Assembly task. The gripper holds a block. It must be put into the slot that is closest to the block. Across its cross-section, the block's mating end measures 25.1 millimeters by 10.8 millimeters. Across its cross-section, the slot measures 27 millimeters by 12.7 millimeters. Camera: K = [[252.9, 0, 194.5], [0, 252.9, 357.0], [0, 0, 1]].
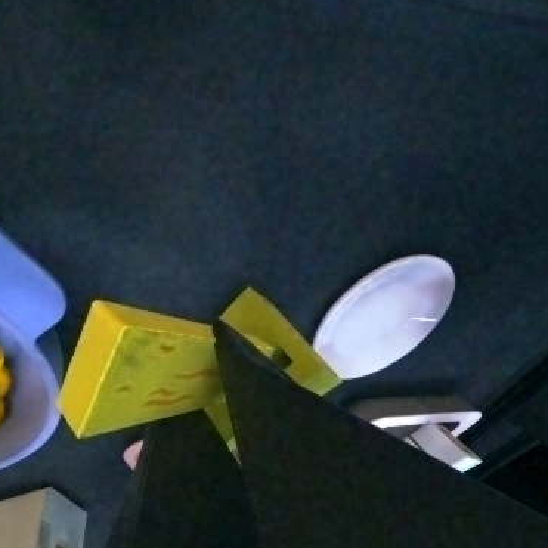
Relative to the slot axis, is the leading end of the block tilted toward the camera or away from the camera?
Away

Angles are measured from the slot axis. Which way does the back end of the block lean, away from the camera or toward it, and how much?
Toward the camera, 13 degrees.

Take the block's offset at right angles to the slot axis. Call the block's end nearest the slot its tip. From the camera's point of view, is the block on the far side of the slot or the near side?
The far side

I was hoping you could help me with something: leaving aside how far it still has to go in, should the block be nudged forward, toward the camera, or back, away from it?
forward

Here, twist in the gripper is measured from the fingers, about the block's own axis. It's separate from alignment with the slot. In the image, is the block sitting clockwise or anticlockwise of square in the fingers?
anticlockwise

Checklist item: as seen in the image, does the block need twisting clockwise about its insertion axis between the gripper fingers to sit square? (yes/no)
Yes

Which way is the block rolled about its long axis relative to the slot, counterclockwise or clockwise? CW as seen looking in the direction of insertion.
Counterclockwise

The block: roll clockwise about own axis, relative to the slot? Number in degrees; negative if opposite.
-15

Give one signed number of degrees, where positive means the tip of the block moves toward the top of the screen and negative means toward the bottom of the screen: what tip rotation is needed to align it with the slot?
-10
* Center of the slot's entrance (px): [260, 371]
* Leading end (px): [249, 367]
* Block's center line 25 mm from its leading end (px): [220, 367]
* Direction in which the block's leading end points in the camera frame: [0.58, 0.02, 0.81]
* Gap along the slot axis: 5 mm
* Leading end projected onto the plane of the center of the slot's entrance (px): [255, 369]
